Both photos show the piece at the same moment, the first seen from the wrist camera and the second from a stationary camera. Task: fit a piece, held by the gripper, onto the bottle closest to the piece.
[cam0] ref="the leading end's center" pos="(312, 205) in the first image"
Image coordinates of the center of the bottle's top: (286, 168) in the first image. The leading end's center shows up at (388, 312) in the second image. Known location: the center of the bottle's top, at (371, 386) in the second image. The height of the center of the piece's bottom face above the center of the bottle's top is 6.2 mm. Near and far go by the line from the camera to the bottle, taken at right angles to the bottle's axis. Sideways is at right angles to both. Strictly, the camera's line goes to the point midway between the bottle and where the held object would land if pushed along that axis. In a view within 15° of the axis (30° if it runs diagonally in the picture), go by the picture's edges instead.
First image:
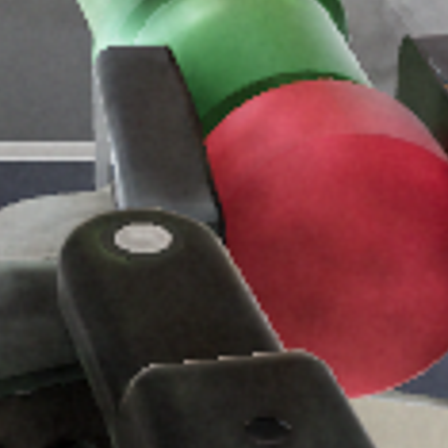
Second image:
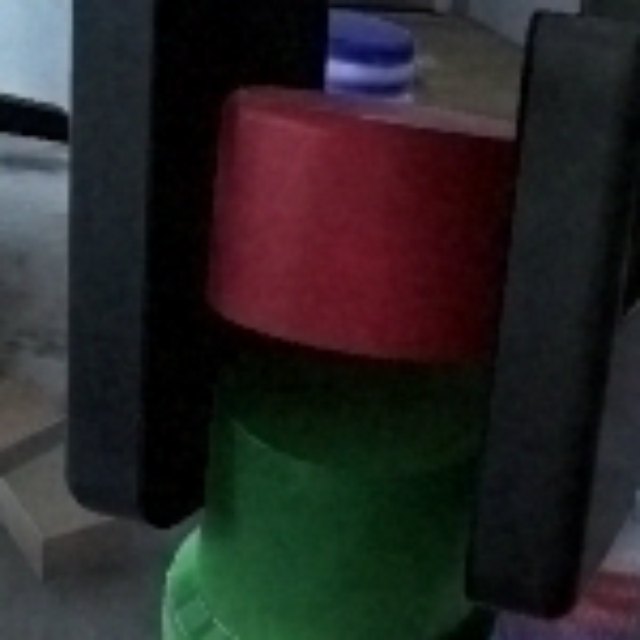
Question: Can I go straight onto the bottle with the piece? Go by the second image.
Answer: No. Tilt the piece's back end 14° toward the camera, pivoting on its leading end. Then slide it straight on.
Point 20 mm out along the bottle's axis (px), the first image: (364, 309)
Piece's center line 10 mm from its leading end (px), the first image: (340, 255)
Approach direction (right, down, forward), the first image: [-0.19, -0.48, 0.86]
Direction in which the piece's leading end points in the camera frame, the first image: [-0.07, -0.28, 0.96]
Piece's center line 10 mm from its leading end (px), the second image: (406, 172)
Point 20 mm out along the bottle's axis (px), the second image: (410, 127)
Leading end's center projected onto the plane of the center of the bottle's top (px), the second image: (377, 385)
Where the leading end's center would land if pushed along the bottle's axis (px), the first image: (289, 164)
